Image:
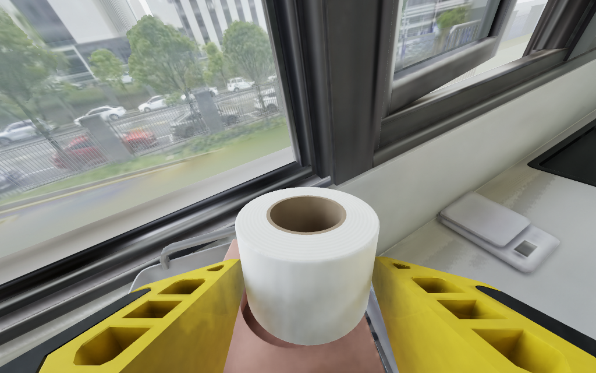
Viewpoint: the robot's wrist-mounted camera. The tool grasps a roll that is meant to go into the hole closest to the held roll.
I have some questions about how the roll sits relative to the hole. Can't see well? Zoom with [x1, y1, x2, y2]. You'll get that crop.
[190, 133, 430, 373]
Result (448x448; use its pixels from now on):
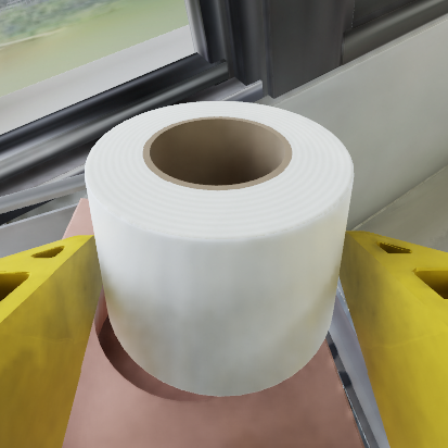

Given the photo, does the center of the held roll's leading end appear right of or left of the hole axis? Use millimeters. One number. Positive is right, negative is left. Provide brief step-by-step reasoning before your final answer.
Leading end at [218, 272], hole at [187, 296]
Gap along the axis ≈ 28.1 mm
Pushed straight in, it lands at [208, 337]
Its miss has a component of 26.1 px right
Scale that way ≈ 2.93 px/mm
Offset = 26.1 / 2.93 = 8.9 mm
Final answer: 8.9

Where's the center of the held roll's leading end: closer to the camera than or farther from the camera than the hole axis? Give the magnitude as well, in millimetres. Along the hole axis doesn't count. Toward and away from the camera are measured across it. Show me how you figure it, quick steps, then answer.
Leading end at [218, 272], hole at [187, 296]
Gap along the axis ≈ 28.1 mm
Pushed straight in, it lands at [208, 337]
Its miss has a component of 36.3 px closer to the camera
Scale that way ≈ 2.74 px/mm
Offset = 36.3 / 2.74 = 13.2 mm
Final answer: Closer, 13.2 mm

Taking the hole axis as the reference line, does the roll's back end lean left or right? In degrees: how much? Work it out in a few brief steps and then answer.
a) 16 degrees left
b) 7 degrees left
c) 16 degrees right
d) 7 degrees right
Leading end at [218, 272]
30 mm back along its center line: [217, 186]
If it were straight, that would be at [231, 187]
The difference has a component of 14.2 px left
At about 3.81 px/mm, that's 14.2 / 3.81 = 3.7 mm
Its back end leans asin(3.7 / 30) = 7° that way, so its leading end points right
Final answer: b

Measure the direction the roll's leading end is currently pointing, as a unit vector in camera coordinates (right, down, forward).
[0.03, 0.93, 0.36]
